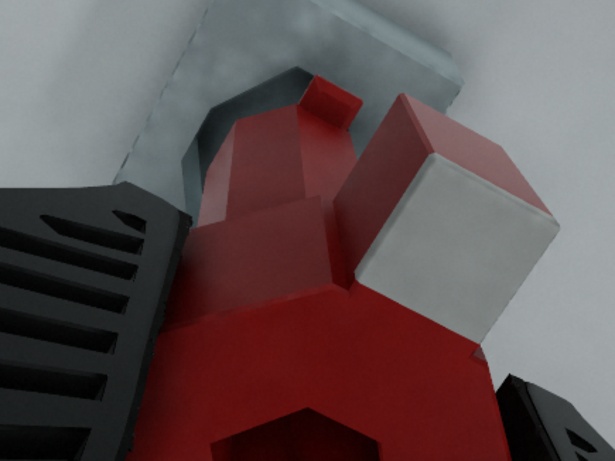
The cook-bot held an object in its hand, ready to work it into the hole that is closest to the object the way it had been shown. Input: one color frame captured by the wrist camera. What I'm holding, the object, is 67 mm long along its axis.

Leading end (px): [285, 172]
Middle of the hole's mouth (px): [265, 173]
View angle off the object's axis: 20°
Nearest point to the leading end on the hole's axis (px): [263, 184]
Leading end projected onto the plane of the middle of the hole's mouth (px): [287, 161]
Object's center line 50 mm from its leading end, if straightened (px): [255, 365]
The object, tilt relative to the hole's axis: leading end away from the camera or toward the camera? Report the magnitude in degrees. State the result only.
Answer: Away, 1°
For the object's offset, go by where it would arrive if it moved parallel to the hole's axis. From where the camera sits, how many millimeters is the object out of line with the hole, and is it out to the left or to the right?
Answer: 2.8 mm, to the right
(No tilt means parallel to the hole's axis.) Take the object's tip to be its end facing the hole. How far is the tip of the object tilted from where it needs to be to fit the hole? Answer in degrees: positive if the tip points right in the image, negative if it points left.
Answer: -4°
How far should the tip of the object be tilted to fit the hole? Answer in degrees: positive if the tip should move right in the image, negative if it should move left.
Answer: +4°
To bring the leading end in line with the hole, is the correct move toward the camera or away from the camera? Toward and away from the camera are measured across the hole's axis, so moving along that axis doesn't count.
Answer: Away
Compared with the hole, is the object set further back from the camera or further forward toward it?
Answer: Further forward
